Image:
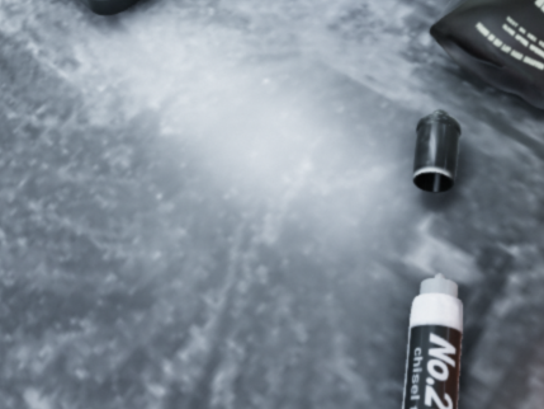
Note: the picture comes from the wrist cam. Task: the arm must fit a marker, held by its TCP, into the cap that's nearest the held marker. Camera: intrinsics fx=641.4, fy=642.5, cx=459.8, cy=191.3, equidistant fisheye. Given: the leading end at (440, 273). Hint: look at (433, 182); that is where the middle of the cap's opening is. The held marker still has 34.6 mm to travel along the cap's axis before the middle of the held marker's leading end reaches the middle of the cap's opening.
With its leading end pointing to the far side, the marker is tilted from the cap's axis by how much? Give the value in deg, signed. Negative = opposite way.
+0.9
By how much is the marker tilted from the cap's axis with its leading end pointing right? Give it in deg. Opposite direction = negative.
-0.4
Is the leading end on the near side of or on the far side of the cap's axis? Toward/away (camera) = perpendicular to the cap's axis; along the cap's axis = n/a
far side
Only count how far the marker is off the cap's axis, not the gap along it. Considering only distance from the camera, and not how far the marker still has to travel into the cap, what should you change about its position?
Move it closer to the camera
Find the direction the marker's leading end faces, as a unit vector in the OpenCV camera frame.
[0.06, -0.85, 0.52]
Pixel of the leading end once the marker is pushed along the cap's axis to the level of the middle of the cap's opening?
(447, 186)
